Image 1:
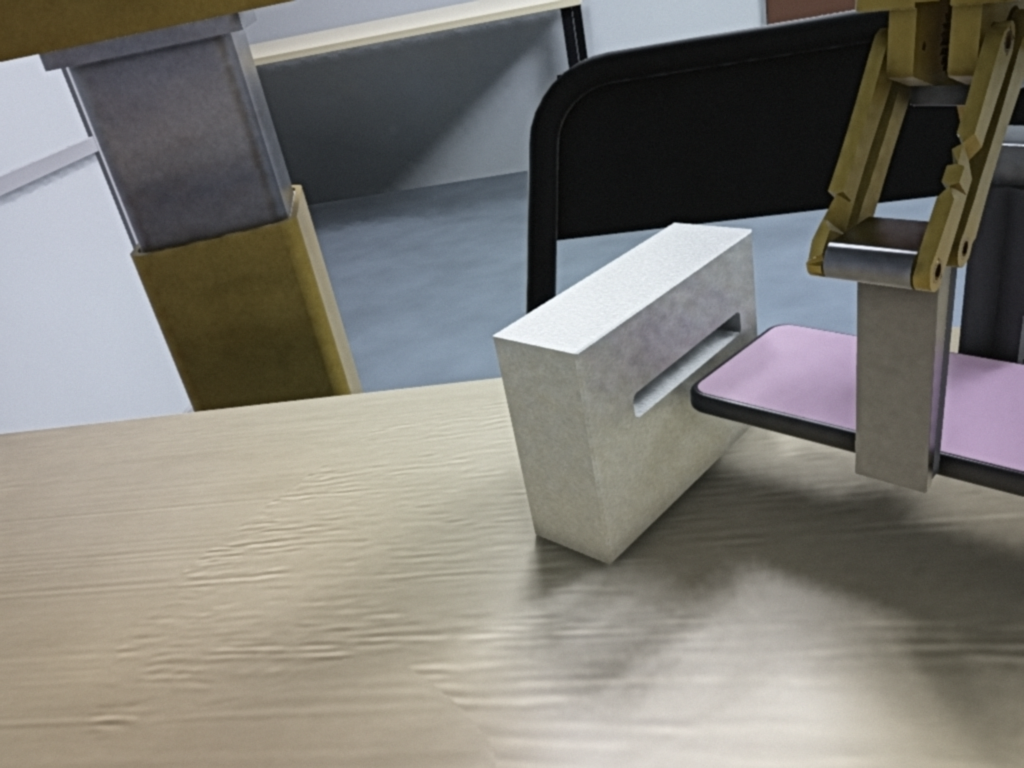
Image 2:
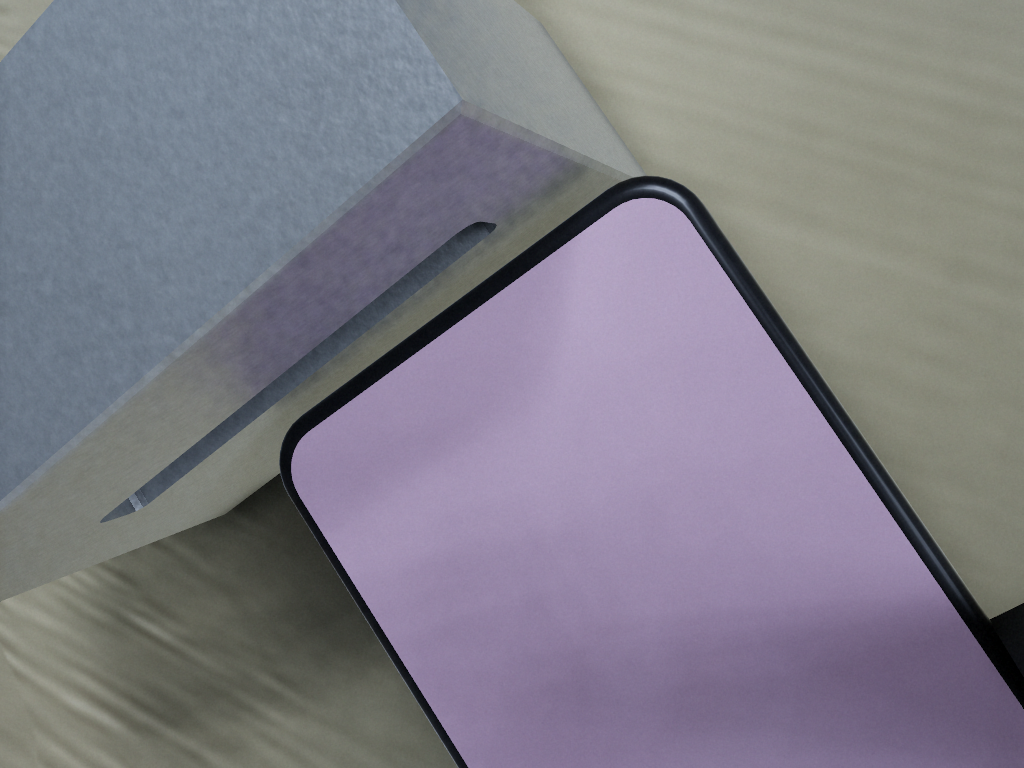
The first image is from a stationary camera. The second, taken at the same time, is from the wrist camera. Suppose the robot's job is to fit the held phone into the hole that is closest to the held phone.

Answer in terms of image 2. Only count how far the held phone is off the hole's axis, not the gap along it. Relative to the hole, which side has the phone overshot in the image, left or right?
Right

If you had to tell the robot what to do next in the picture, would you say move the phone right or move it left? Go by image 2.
I'd say move it left.

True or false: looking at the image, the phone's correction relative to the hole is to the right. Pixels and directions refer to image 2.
False
